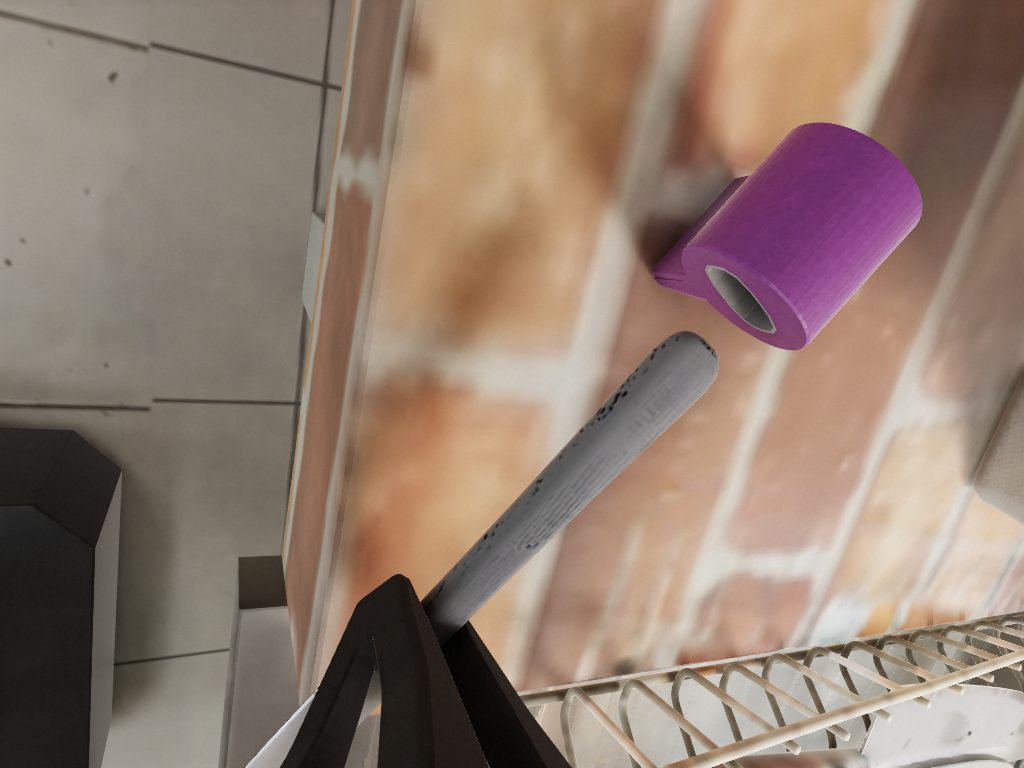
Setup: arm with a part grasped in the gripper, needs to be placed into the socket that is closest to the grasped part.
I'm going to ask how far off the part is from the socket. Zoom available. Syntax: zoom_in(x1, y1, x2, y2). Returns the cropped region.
zoom_in(570, 170, 920, 520)
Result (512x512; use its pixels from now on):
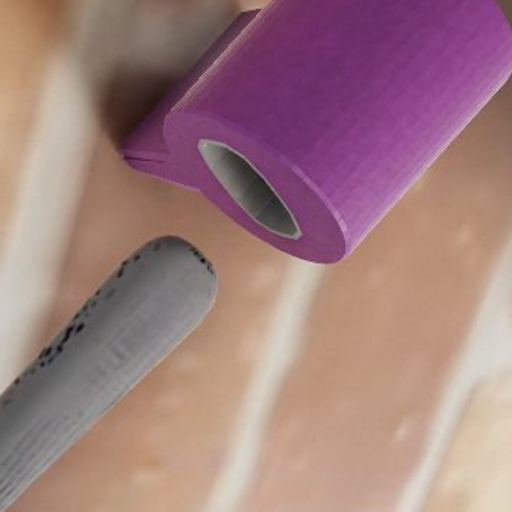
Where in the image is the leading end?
(199, 253)
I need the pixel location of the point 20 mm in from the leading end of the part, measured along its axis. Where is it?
(100, 354)
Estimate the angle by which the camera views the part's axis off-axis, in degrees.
82
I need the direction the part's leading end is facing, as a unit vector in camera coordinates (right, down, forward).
[0.68, -0.72, -0.12]
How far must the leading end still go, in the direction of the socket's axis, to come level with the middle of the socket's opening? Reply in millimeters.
11.4 mm
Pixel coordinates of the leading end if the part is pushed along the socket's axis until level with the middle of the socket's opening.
(253, 193)
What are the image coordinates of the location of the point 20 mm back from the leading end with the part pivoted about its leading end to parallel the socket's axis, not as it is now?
(105, 357)
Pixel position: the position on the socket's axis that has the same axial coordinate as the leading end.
(195, 249)
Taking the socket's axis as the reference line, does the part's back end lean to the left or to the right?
left
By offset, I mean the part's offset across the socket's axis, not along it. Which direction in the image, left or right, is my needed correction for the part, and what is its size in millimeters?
Left, 0.8 mm
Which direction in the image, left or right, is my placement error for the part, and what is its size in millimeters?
Right, 0.8 mm
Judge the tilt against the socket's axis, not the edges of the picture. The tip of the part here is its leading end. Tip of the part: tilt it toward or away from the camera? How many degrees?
Away, 7°
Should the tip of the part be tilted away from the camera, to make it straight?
Yes
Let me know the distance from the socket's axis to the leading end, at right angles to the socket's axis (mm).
0.8
